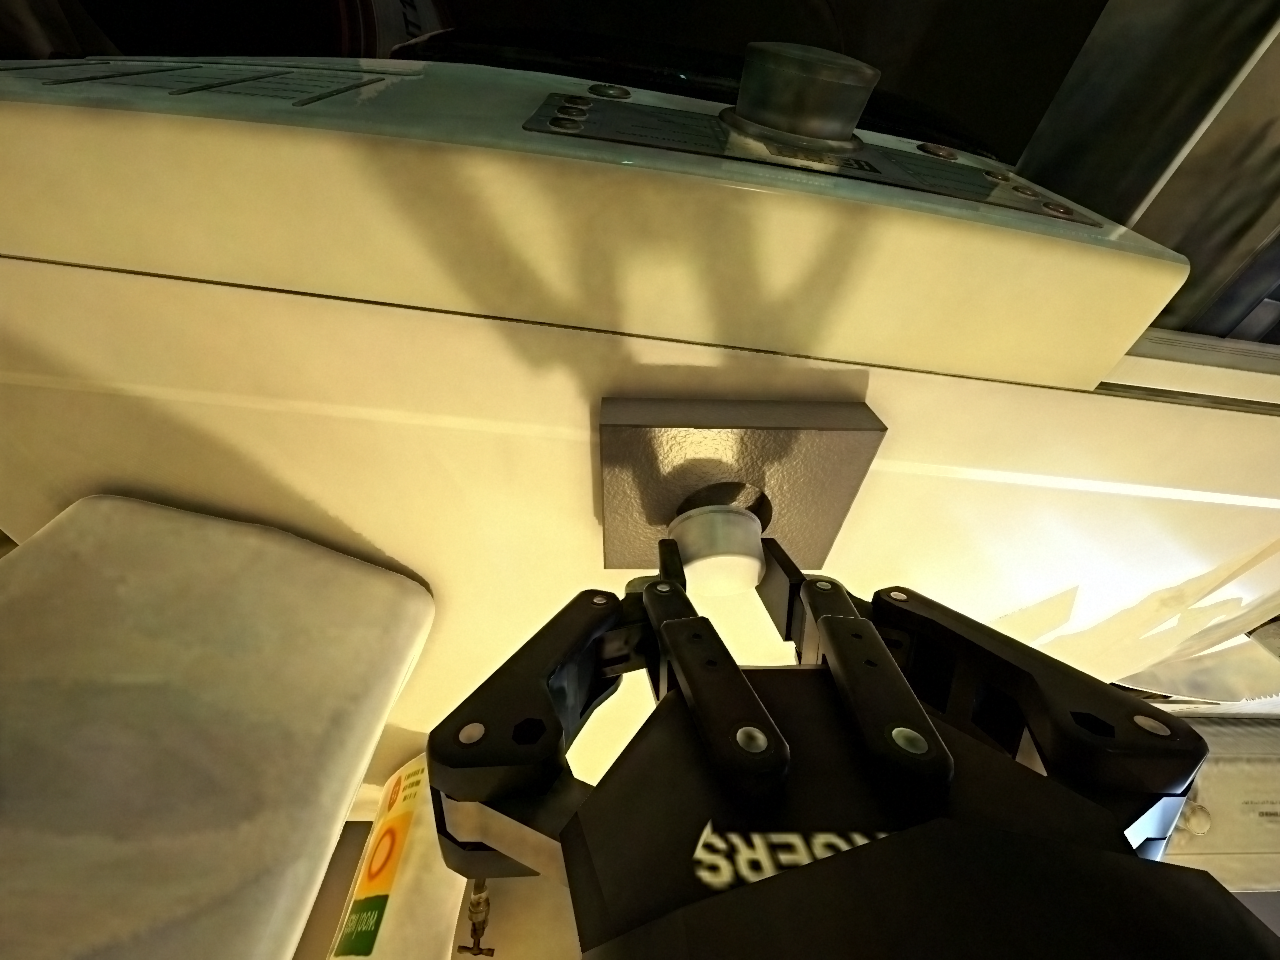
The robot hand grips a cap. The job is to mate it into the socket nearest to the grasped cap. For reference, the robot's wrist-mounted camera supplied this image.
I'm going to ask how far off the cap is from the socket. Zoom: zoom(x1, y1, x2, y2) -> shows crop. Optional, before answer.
zoom(590, 440, 810, 660)
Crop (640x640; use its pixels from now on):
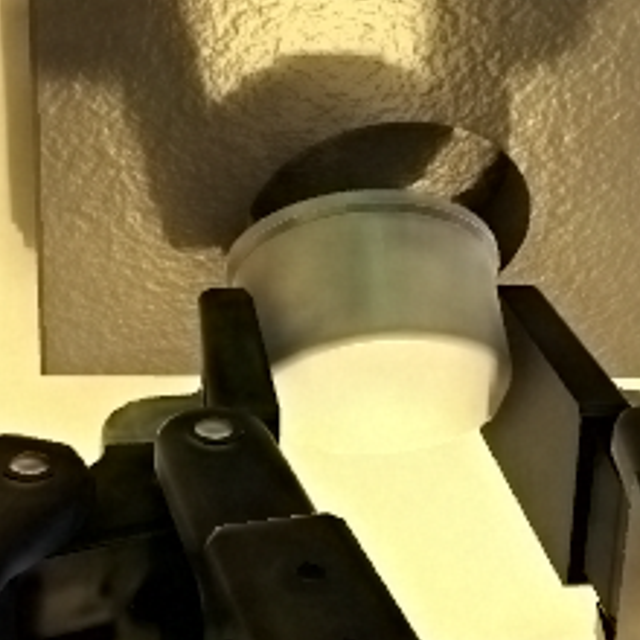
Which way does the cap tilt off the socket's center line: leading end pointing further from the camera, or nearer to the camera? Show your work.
Leading end at [358, 266]
20 mm back along its center line: [377, 398]
If it were straight, that would be at [383, 381]
The difference has a component of 18.7 px further from the camera
At about 4.89 px/mm, that's 18.7 / 4.89 = 3.8 mm
Its back end leans asin(3.8 / 20) = 11° that way, so its leading end points nearer to the camera
Answer: Nearer
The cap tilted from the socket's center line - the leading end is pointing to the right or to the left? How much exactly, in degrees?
Right, 4°
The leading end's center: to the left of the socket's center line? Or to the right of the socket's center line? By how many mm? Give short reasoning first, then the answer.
Leading end at [358, 266], socket at [387, 229]
Gap along the axis ≈ 6.2 mm
Pushed straight in, it lands at [352, 234]
Its miss has a component of 35.9 px to the left
Scale that way ≈ 7.09 px/mm
Offset = 35.9 / 7.09 = 5.1 mm
Answer: Left, 5.1 mm
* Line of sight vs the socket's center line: 46°
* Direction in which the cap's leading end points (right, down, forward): [-0.01, -0.78, 0.63]
